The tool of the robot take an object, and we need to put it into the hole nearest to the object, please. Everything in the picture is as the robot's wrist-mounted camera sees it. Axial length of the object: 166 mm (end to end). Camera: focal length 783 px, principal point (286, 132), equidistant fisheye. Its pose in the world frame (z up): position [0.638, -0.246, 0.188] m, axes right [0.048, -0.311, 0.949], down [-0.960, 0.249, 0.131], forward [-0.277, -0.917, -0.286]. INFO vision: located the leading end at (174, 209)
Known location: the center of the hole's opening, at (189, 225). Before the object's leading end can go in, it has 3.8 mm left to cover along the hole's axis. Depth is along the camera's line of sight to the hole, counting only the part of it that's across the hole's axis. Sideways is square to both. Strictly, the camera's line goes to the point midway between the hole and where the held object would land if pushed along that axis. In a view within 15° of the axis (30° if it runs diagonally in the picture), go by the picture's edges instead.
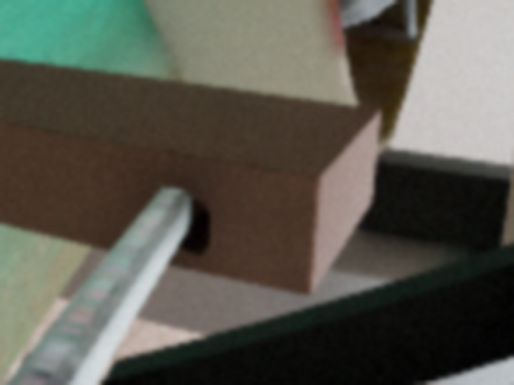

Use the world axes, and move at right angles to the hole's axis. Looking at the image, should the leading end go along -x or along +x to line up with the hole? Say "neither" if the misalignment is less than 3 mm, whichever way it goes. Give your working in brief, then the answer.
Move down in the image ≈ 4.5 mm, along [-0.72, 0.00, 0.70]
Move farther from the camera ≈ 2.2 mm, along [-0.70, 0.00, -0.72]
x: 4.5 × -0.72 + 2.2 × -0.7 = -4.8 mm
So: -x
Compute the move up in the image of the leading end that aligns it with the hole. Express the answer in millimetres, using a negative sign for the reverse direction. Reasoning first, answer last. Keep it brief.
Leading end at (174, 209), hole at (189, 225)
Gap along the axis ≈ 3.8 mm
Pushed straight in, it lands at (182, 202)
Its miss has a component of 22.2 px up in the image
Scale that way ≈ 4.95 px/mm
Offset = 22.2 / 4.95 = 4.5 mm
So: -4.5
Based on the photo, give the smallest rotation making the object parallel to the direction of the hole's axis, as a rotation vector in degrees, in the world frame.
[-13, 0, 2]
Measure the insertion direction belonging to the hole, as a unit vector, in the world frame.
[0.00, -1.00, 0.00]
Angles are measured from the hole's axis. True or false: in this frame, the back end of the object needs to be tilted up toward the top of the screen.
True
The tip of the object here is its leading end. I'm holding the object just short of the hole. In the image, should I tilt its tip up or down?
Down
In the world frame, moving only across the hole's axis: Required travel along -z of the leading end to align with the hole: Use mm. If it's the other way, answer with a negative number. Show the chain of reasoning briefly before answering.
Move down in the image ≈ 4.5 mm, along [-0.72, 0.00, 0.70]
Move farther from the camera ≈ 2.2 mm, along [-0.70, 0.00, -0.72]
z: 4.5 × 0.7 + 2.2 × -0.72 = 1.6 mm
So: -1.6
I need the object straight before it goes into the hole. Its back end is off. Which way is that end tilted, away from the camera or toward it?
Toward the camera.
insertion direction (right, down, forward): [0.31, -0.25, 0.92]
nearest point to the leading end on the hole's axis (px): (181, 232)
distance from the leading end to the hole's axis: 5.0 mm
